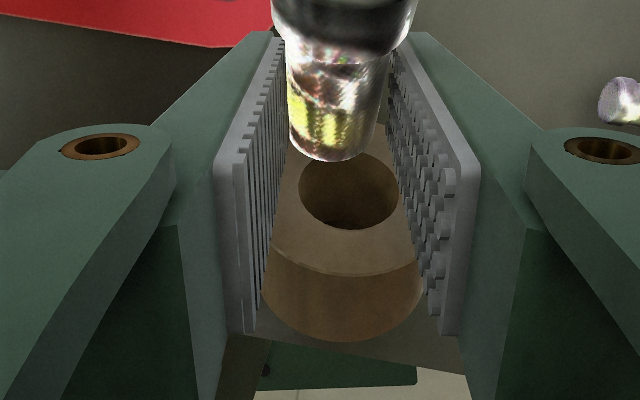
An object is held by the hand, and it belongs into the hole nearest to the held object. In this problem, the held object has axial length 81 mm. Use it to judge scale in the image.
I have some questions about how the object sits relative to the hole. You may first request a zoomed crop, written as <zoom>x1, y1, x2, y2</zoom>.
<zoom>150, 0, 470, 320</zoom>
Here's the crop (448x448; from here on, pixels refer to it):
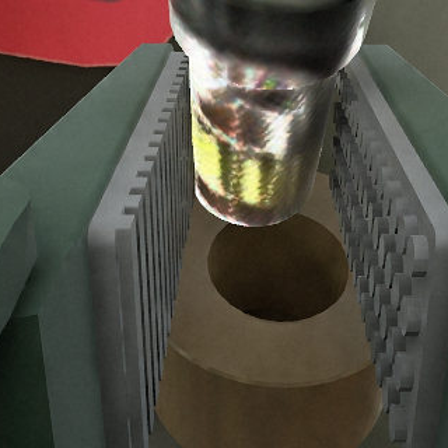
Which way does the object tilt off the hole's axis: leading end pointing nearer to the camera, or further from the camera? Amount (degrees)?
7° further
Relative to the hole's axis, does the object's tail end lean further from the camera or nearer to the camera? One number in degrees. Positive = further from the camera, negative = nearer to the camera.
-7
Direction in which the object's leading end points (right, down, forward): [-0.04, 0.51, 0.86]
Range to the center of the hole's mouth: 14.9 cm
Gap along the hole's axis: 22 mm
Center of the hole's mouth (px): [277, 262]
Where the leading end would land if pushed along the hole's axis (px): [247, 262]
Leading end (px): [252, 175]
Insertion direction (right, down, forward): [-0.03, 0.62, 0.78]
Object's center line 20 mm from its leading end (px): [260, 87]
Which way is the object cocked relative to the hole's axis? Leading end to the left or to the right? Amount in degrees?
1° left
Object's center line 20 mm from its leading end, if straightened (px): [258, 74]
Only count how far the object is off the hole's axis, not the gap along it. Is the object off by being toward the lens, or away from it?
Toward the lens, 1 mm.
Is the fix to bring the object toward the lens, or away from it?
Away from the lens, 1 mm.
